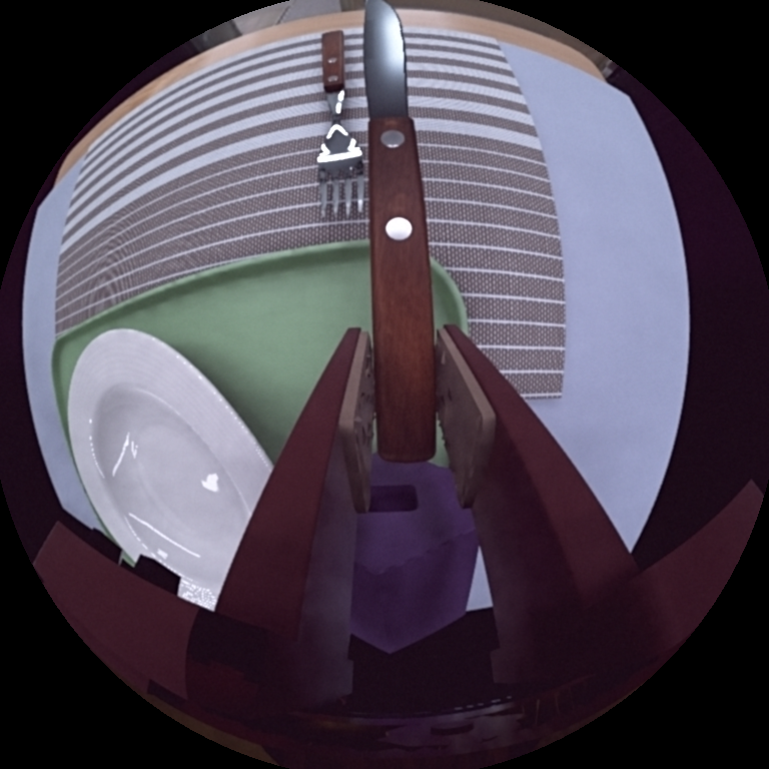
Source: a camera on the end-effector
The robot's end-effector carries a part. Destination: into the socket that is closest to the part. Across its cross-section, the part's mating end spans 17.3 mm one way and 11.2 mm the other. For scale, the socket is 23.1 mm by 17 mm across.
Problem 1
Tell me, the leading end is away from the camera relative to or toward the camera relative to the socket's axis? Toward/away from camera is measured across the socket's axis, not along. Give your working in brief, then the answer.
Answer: Leading end at (406, 457), socket at (385, 497)
Gap along the axis ≈ 19.3 mm
Pushed straight in, it lands at (408, 508)
Its miss has a component of 11.9 px toward the camera
Scale that way ≈ 1.66 px/mm
Offset = 11.9 / 1.66 = 7.2 mm
Answer: Toward

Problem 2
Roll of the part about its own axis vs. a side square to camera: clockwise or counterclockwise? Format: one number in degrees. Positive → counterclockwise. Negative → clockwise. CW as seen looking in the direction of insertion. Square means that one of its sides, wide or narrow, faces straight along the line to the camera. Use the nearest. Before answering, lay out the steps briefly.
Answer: Across its leading end, its midline runs from (382, 457) to (430, 456)
Square to the camera, that would run from (382, 457) to (430, 456)
So it's rolled about 0°
Answer: 0

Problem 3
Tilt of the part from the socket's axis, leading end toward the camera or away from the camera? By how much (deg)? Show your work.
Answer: Leading end at (406, 457)
50 mm back along its center line: (401, 281)
If it were straight, that would be at (396, 283)
The difference has a component of 2.8 px toward the camera
At about 0.71 px/mm, that's 2.8 / 0.71 = 3.9 mm
Its back end leans asin(3.9 / 50) = 4° that way, so its leading end points away from the camera
Answer: Away, 4°

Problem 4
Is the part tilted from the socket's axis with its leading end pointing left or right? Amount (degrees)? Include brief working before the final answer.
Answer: Leading end at (406, 457)
50 mm back along its center line: (401, 281)
If it were straight, that would be at (396, 283)
The difference has a component of 4.5 px right
At about 3.79 px/mm, that's 4.5 / 3.79 = 1.2 mm
Its back end leans asin(1.2 / 50) = 1° that way, so its leading end points left
Answer: Left, 1°

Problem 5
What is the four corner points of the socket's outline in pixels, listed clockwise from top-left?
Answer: (356, 485), (417, 484), (419, 511), (349, 512)

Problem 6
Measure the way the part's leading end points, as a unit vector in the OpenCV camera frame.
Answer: [0.05, 0.96, 0.26]

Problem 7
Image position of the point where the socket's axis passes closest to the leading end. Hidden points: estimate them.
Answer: (381, 449)
